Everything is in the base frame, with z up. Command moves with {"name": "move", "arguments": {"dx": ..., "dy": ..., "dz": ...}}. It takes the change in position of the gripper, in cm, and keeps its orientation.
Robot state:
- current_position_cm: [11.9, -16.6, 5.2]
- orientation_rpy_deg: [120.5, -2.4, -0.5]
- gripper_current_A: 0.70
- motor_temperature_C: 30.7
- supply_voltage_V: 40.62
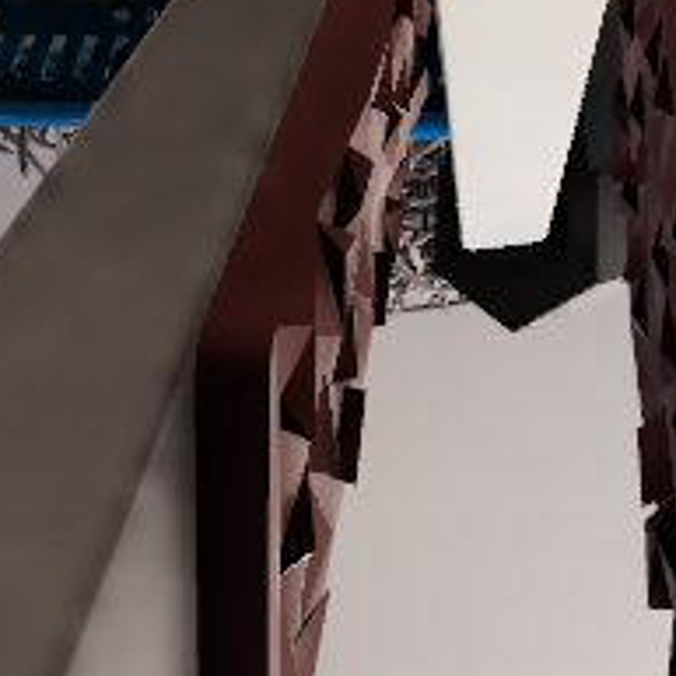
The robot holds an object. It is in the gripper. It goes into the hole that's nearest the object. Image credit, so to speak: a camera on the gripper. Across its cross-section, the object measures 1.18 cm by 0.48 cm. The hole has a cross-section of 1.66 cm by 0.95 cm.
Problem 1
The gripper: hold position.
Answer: {"name": "move", "arguments": {"dx": 0.0, "dy": 0.0, "dz": 0.0}}
